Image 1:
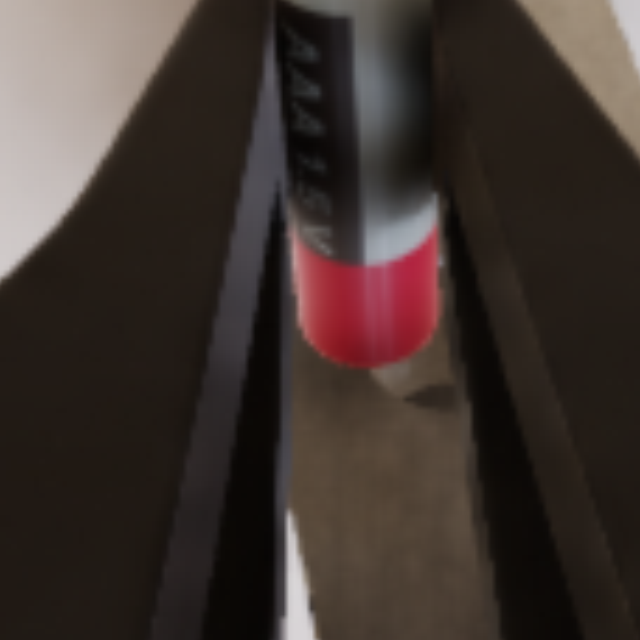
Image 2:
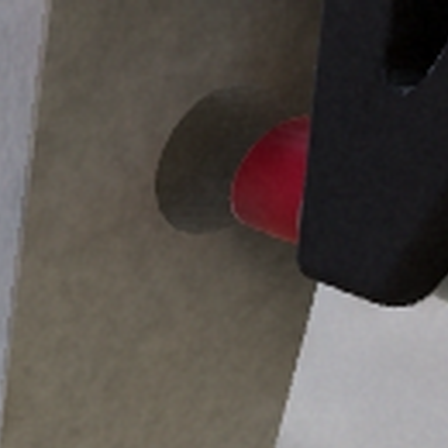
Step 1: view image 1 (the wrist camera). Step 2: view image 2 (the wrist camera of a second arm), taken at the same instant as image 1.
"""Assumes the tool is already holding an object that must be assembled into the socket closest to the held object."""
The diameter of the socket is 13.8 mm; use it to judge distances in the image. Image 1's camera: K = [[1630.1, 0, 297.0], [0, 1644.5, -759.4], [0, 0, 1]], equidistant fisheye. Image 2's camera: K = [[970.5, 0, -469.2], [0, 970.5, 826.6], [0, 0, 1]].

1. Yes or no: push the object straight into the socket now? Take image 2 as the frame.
No. Swing the object's tail end 9 degrees up in the image, pivoting on its leading end. Shift the object 6.0 mm toward the camera. Then slide it straight in.
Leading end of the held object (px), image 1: (369, 324)
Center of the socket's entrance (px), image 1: (452, 330)
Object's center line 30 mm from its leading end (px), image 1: (355, 60)
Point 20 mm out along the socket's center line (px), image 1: (451, 204)
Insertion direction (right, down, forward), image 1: [0.07, 0.89, 0.44]
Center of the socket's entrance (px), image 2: (221, 160)
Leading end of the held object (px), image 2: (274, 171)
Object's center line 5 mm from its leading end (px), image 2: (300, 179)
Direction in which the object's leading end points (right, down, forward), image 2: [0.01, -0.67, 0.75]
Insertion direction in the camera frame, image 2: [-0.01, -0.54, 0.84]
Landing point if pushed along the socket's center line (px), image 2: (272, 171)
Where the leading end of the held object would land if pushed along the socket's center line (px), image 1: (370, 326)

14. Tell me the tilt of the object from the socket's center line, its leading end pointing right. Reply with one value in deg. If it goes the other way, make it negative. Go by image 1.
-1
